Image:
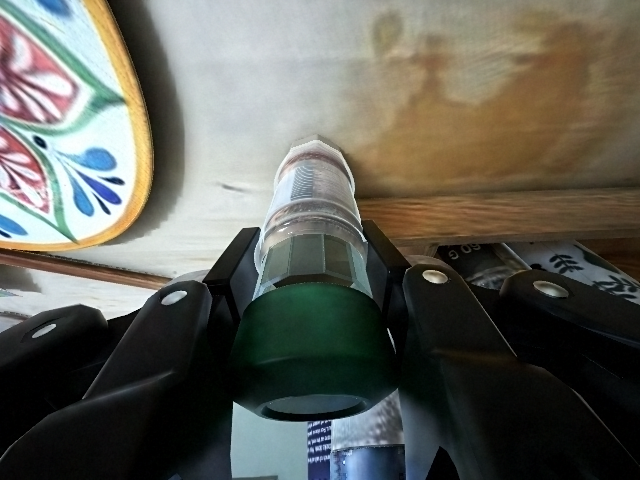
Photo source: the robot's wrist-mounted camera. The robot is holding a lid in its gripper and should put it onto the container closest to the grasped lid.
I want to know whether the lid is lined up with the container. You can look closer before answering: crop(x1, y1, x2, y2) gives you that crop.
crop(170, 200, 400, 430)
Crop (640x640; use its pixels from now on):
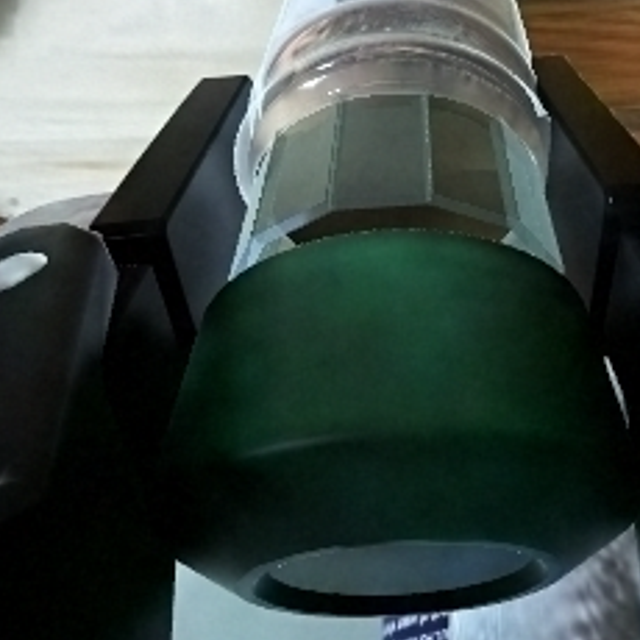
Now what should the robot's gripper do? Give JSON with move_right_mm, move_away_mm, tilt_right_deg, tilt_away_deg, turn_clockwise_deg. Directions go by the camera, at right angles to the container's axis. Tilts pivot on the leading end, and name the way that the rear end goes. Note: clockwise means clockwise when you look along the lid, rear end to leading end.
{"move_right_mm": 0.1, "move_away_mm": -3.7, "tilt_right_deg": -1, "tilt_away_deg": 0, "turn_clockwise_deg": 0}
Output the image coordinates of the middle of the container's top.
(397, 303)
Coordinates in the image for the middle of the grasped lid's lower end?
(397, 346)
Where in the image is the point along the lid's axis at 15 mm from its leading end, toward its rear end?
(400, 516)
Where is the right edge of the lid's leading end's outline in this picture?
(583, 340)
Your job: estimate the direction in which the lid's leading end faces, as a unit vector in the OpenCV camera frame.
[-0.05, -0.64, 0.76]
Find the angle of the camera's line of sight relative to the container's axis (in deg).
59°
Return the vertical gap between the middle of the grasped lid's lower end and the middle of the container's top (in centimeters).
0.27 cm
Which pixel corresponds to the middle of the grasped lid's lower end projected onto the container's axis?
(397, 328)
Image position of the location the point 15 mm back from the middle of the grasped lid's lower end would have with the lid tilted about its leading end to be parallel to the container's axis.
(396, 516)
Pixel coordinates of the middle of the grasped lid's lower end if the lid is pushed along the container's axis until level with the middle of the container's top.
(397, 322)
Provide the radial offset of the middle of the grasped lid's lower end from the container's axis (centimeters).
0.37 cm
